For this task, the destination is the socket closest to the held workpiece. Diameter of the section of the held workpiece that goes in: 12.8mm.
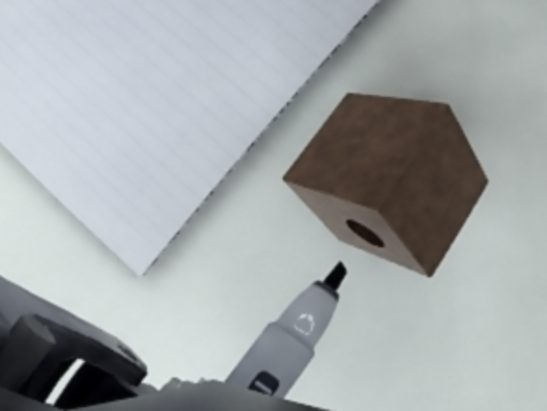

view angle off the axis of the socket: 75.3°
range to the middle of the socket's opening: 15.9 cm
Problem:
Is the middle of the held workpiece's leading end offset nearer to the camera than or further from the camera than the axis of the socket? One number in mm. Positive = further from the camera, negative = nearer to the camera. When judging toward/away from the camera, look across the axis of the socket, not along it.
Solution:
3.0
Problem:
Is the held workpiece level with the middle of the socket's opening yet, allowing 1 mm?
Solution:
no
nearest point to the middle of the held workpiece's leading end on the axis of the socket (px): [344, 263]
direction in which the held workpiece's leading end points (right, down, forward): [0.58, -0.74, 0.34]
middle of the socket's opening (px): [365, 233]
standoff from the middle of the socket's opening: 11.1 mm
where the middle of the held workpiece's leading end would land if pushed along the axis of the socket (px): [364, 236]
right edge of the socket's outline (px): [384, 246]
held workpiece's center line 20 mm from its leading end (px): [305, 319]
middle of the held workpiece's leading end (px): [344, 265]
